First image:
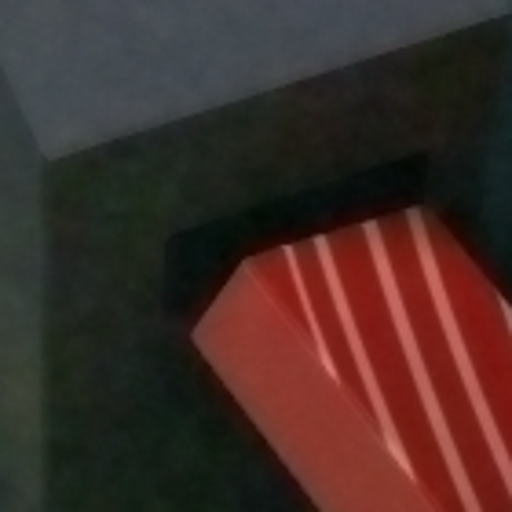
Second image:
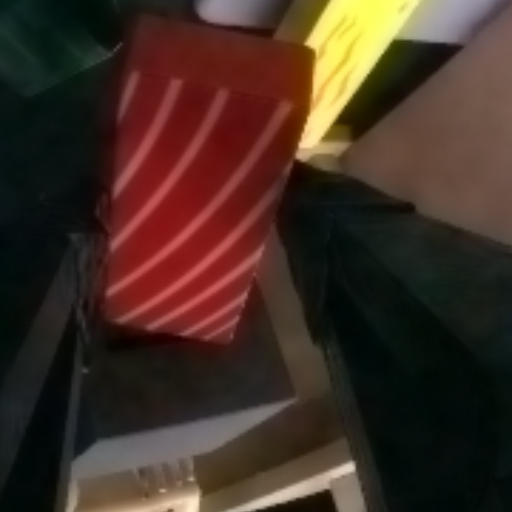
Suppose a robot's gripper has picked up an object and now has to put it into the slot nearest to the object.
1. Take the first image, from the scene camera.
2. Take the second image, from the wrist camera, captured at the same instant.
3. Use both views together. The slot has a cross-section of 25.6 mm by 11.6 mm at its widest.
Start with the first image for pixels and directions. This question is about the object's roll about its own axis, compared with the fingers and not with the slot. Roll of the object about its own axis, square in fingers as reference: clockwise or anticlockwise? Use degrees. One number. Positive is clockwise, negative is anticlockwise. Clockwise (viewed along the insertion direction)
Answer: 13
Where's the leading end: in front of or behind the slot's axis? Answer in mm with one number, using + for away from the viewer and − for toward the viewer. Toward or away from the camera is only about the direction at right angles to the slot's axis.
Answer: -0.2
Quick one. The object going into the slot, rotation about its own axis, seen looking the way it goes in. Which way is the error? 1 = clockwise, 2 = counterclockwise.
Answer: 1
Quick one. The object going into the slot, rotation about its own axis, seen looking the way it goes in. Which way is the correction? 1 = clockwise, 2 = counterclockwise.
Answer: 2
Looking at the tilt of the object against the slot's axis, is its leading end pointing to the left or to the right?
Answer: left
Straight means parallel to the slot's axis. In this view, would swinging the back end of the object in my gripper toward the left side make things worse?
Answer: No
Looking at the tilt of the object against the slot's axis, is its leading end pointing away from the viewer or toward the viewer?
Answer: toward
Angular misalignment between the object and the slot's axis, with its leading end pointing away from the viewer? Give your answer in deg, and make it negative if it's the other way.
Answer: -10
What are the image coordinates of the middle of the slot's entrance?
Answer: (296, 230)
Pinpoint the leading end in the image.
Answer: (308, 265)
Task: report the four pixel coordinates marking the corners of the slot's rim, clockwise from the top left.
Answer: (165, 237), (430, 148), (420, 224), (161, 314)
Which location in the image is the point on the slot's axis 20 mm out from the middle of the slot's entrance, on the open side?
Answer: (388, 408)
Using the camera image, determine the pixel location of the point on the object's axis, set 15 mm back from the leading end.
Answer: (408, 394)
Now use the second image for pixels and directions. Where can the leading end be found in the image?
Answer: (170, 309)
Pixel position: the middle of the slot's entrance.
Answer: (161, 316)
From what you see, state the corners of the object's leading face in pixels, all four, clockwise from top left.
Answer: (113, 273), (237, 297), (229, 346), (101, 321)
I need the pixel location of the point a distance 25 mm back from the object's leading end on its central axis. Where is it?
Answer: (183, 248)
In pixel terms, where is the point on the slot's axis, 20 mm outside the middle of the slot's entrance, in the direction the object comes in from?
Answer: (197, 278)
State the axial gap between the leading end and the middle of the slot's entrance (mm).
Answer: 3.8
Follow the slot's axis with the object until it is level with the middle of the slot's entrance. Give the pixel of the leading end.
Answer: (164, 316)
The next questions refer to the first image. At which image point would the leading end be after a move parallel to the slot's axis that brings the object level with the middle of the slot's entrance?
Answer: (291, 232)
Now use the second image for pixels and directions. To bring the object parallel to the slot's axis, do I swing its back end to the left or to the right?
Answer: right
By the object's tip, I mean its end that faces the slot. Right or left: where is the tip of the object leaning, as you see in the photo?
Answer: right
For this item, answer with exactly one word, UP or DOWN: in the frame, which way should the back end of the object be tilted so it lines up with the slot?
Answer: DOWN
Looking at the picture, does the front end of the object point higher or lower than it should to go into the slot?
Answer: lower
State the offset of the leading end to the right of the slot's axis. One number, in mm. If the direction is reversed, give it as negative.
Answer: 0.5
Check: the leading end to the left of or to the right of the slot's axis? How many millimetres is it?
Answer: 0.5 mm right
